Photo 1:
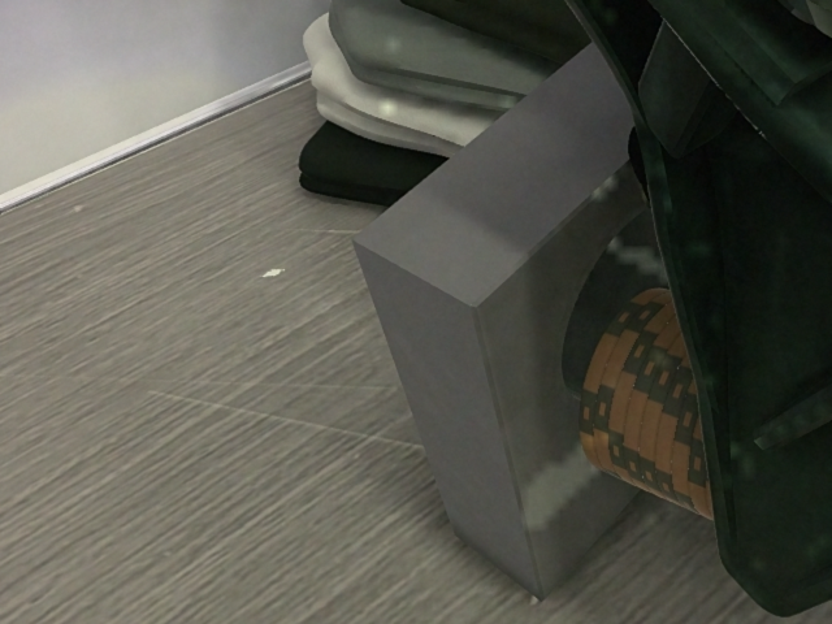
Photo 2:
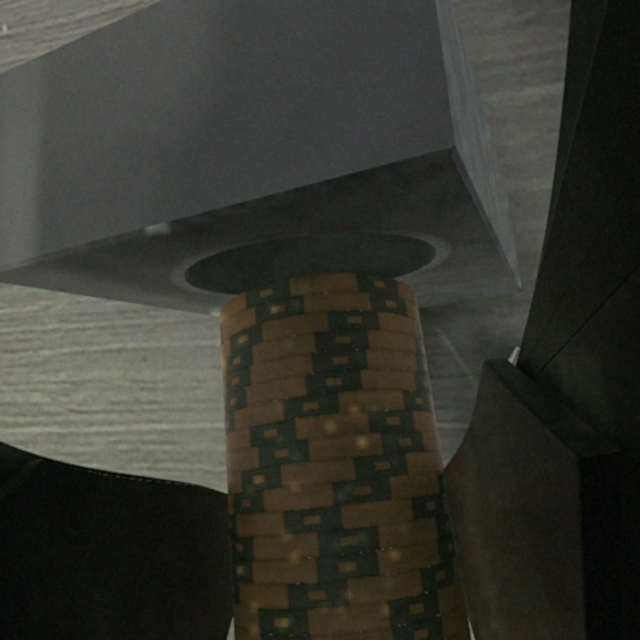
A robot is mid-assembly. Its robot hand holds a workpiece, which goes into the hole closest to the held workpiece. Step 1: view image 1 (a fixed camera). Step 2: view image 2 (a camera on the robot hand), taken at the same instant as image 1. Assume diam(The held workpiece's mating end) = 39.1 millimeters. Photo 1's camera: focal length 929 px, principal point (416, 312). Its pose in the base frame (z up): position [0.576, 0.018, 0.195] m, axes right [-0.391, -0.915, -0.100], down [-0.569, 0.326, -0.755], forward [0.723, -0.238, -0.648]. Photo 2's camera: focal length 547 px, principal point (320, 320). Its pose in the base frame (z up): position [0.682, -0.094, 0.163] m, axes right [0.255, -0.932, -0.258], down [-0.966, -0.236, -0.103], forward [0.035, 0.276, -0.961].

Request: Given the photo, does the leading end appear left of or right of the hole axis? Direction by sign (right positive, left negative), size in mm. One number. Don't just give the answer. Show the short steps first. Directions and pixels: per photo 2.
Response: Leading end at (318, 310), hole at (311, 270)
Gap along the axis ≈ 4.7 mm
Pushed straight in, it lands at (315, 287)
Its miss has a component of 3.1 px right
Scale that way ≈ 5.33 px/mm
Offset = 3.1 / 5.33 = 0.6 mm
Answer: 0.6
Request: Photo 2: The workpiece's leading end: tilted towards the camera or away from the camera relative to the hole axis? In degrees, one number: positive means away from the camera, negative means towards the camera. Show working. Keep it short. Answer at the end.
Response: If it were straight, the workpiece would be seen about 81° from end-on
It's seen about 72° from end-on
Its tail end leans 81 - 72 = 9° towards the camera, so its leading end points away from the camera
Answer: 9
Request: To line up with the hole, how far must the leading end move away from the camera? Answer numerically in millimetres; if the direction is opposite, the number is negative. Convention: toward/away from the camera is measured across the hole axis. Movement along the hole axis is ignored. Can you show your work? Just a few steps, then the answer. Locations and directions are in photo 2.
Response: Photo 2: leading end at (318, 310), hole at (311, 270)
Photo 1: leading end at (636, 380), hole at (630, 305)
Let g be the gap along the axis, d the offset away from photo 2's camera, and s the offset to the right in photo 2
s ≈ 0.6 mm
In photo 2 it looks 8.1 mm out along the axis: 0.98 g + 0.22 d = 8.1
In photo 1 it looks 13.2 mm across the axis (down is positive): 0.86 d - 0.52 s = 13.2
Solving: g = 4.7 mm, d = 15.7 mm
Answer: -15.7
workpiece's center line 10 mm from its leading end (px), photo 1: (679, 396)
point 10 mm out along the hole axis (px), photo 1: (674, 326)
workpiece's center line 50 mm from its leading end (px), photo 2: (345, 583)
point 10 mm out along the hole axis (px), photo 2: (316, 327)
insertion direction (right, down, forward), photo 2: [-0.10, -0.99, 0.13]
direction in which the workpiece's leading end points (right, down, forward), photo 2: [-0.10, -0.95, 0.30]
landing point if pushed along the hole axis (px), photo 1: (617, 370)
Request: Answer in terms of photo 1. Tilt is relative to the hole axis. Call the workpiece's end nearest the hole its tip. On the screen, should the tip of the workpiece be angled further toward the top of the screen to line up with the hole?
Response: Yes
